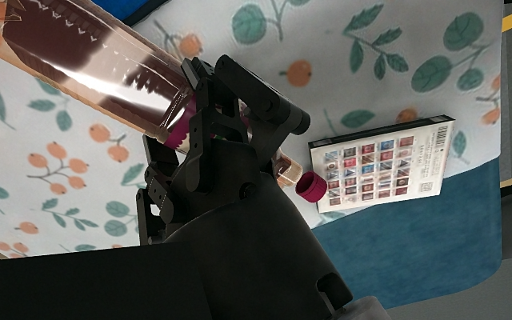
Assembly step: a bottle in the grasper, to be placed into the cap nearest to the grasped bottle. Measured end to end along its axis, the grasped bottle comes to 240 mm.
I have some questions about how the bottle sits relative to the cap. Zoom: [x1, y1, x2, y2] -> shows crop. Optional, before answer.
[250, 130, 350, 230]
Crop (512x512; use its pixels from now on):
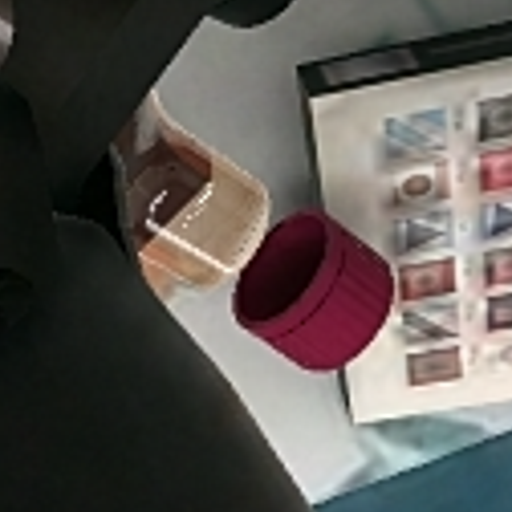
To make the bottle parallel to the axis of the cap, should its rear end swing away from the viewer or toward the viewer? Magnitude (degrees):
8.3° away
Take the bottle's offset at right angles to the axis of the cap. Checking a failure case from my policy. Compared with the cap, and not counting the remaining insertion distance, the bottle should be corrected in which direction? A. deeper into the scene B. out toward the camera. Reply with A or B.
A
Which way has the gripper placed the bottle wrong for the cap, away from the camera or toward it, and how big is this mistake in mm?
Toward the camera, 9 mm.
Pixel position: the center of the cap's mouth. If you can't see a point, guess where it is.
[281, 268]
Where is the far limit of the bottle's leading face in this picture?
[195, 213]
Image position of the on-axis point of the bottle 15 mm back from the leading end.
[169, 200]
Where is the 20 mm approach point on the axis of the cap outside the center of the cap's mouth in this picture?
[212, 220]
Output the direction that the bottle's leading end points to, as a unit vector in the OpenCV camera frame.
[0.79, 0.45, 0.41]
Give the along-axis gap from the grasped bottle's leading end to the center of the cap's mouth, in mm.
20
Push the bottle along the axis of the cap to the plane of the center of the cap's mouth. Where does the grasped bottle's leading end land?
[297, 282]
